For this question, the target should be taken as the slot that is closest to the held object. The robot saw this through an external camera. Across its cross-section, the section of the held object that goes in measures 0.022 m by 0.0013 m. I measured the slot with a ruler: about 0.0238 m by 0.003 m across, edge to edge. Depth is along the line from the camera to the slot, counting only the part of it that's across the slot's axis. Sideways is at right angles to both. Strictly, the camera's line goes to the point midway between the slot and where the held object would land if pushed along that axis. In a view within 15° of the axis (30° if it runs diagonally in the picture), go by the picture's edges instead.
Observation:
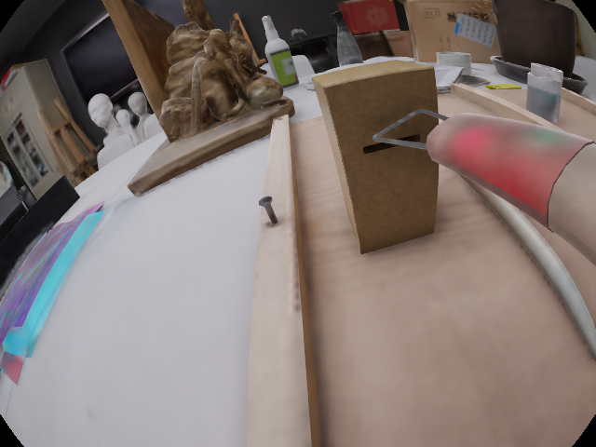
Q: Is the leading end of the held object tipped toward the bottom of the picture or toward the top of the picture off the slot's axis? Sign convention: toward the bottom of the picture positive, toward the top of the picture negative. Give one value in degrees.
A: 9
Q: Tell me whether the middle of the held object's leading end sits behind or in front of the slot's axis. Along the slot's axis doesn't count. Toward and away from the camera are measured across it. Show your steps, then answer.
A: Leading end at [396, 123], slot at [392, 143]
Gap along the axis ≈ 2.6 mm
Pushed straight in, it lands at [393, 121]
Its miss has a component of 13.9 px toward the viewer
Scale that way ≈ 2.39 px/mm
Offset = 13.9 / 2.39 = 5.8 mm
Final answer: In front
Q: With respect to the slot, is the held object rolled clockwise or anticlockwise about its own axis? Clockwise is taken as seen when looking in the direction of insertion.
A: Anticlockwise
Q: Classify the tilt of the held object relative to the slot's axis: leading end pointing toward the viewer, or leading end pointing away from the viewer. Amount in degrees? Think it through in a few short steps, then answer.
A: Leading end at [396, 123]
30 mm back along its center line: [441, 134]
If it were straight, that would be at [442, 161]
The difference has a component of 16.7 px toward the viewer
At about 3.14 px/mm, that's 16.7 / 3.14 = 5.3 mm
Its rear end leans asin(5.3 / 30) = 10° that way, so its leading end points away from the viewer
Final answer: 10° away
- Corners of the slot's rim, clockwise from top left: [362, 147], [420, 133], [420, 140], [363, 154]
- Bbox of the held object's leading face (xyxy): [371, 108, 419, 139]
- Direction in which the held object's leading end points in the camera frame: [0.01, -0.45, 0.89]
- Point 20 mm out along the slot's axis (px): [417, 168]
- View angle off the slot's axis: 32°
